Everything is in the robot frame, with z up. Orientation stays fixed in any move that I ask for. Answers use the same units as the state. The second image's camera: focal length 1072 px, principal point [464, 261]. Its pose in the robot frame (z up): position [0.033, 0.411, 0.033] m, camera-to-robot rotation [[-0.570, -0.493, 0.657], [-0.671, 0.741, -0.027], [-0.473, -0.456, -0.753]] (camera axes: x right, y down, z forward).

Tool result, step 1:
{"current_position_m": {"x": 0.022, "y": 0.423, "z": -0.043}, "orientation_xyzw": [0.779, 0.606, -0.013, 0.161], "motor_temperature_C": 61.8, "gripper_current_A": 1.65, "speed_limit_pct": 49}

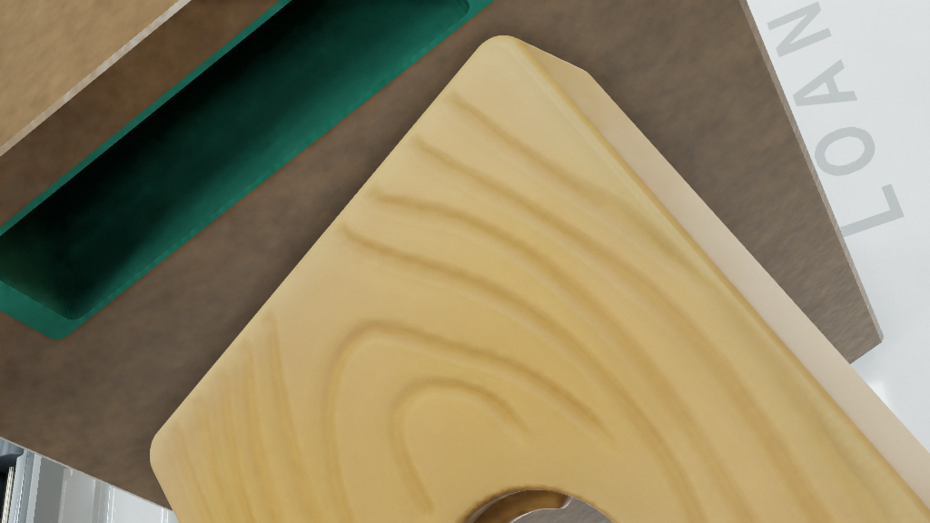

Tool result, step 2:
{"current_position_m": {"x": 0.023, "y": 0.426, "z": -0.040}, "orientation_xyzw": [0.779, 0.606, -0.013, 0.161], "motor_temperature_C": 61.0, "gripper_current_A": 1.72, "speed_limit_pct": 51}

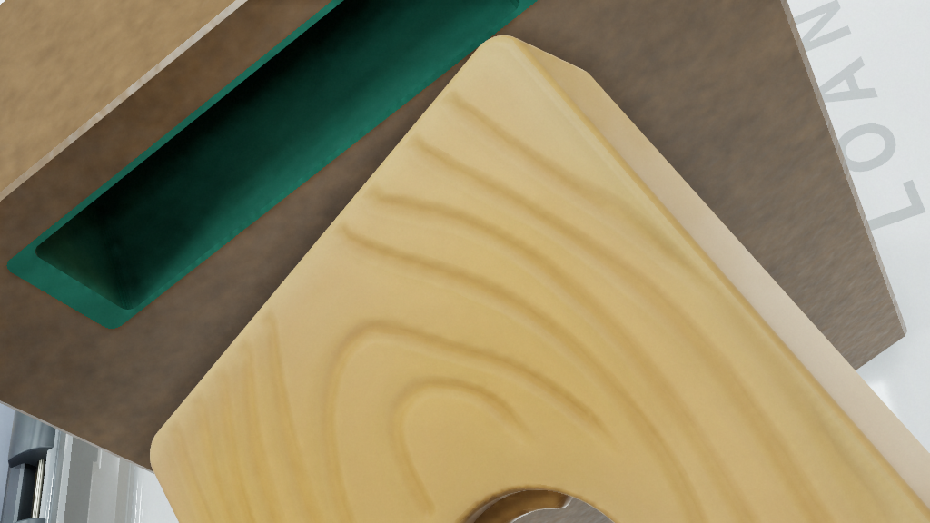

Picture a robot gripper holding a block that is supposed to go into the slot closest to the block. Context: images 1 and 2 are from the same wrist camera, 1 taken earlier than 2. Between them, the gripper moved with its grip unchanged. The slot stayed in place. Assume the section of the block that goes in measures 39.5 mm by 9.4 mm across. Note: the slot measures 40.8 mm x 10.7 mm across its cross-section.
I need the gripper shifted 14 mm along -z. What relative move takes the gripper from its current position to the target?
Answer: {"x": 0.000, "y": 0.000, "z": -0.014}
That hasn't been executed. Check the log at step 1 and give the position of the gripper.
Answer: {"x": 0.022, "y": 0.423, "z": -0.043}
